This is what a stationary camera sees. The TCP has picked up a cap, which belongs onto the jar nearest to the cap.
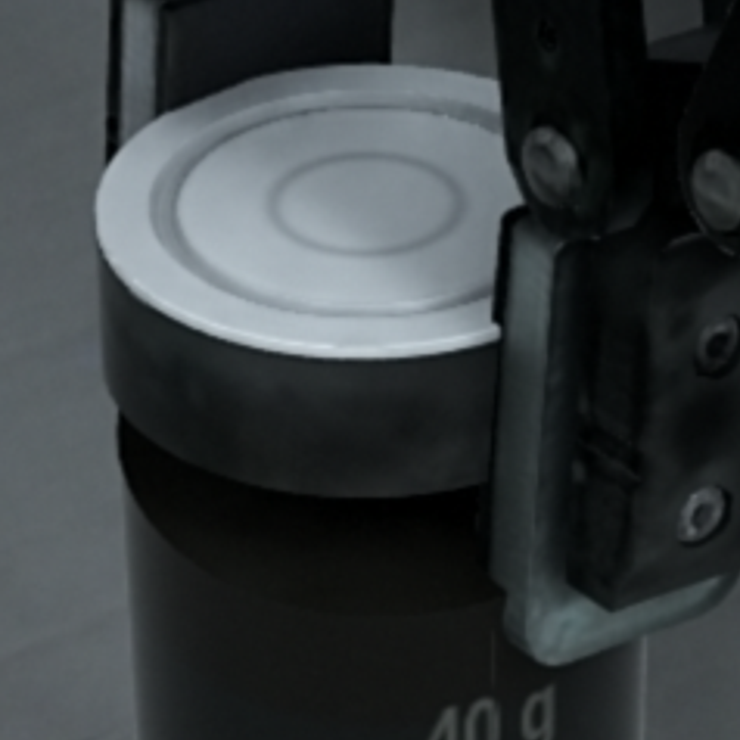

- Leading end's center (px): [368, 348]
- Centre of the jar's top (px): [383, 423]
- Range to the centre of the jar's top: 50.5 cm
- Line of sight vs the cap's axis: 57°
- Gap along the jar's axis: 3.8 mm
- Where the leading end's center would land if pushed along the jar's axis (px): [369, 384]
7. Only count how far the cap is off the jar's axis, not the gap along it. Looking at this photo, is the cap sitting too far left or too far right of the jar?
It's sitting too far left.
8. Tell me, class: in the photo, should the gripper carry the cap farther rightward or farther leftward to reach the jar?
It should carry it farther rightward.
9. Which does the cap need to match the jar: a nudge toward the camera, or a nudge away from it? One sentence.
It needs a nudge toward the camera.
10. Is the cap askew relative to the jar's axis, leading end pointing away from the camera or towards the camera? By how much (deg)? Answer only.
Towards, 10°
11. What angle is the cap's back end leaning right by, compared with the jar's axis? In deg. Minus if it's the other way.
0
